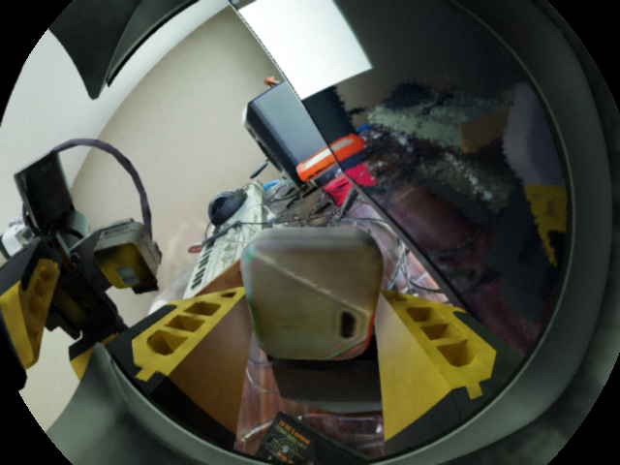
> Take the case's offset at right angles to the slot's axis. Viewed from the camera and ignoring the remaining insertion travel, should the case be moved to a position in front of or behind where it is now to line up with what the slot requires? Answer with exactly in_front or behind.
behind

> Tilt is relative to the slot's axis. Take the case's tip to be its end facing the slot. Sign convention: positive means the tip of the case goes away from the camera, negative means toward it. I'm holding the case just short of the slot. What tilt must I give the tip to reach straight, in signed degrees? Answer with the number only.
7

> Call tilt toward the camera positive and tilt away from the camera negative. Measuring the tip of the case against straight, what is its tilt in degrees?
+7°

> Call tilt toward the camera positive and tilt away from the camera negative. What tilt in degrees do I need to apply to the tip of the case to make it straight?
-7°

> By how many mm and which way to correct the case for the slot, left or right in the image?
30.0 mm right

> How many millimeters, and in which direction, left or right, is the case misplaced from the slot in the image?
30.0 mm, left

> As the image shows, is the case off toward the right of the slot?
No

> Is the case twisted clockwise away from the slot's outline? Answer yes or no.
No

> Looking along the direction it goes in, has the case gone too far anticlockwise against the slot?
Yes

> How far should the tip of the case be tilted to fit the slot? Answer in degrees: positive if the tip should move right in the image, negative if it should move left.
-3°

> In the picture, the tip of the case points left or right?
right

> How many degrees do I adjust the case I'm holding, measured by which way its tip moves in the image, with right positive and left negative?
-3°
